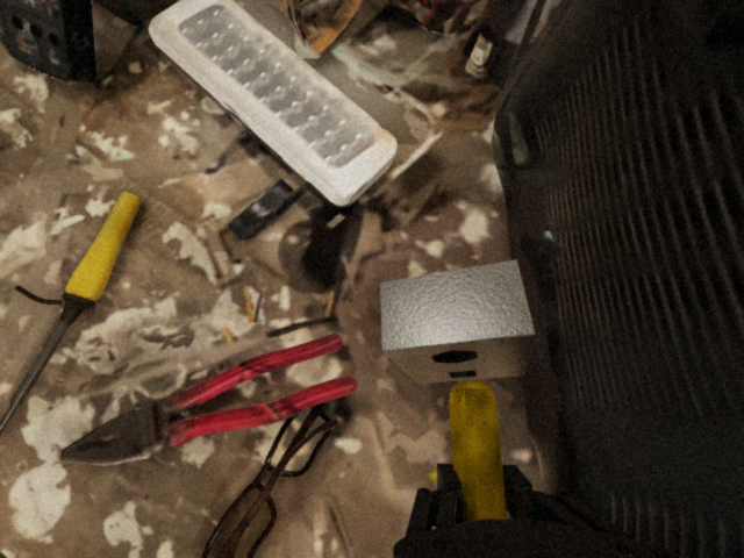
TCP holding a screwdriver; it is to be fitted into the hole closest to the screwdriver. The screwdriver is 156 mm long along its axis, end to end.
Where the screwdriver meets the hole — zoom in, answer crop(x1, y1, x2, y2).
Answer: crop(360, 288, 630, 558)
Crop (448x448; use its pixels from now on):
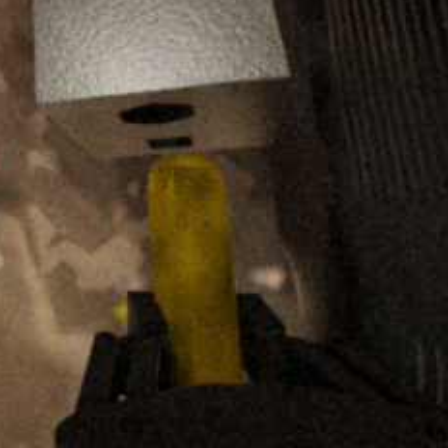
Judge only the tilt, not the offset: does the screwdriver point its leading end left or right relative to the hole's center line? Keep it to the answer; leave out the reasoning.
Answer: right
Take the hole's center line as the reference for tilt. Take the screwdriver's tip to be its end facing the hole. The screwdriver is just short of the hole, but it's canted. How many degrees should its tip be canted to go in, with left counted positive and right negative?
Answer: +5.0°
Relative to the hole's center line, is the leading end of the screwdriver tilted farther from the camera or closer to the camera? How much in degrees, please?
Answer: 10.0° closer
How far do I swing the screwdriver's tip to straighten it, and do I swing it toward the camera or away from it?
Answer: 10.0°, away from the camera
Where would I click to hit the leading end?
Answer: [184, 153]
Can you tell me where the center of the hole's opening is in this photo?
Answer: [156, 114]
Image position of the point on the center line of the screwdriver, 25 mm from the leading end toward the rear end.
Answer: [189, 236]
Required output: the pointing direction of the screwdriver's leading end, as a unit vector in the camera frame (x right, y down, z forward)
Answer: [0.02, -0.95, 0.30]
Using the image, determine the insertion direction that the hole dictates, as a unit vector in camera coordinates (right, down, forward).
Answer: [-0.02, -0.88, 0.47]
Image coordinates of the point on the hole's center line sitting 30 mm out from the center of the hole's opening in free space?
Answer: [168, 207]
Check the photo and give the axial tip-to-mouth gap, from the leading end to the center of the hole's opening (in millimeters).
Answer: 13.7
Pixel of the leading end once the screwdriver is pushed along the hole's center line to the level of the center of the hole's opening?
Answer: [178, 112]
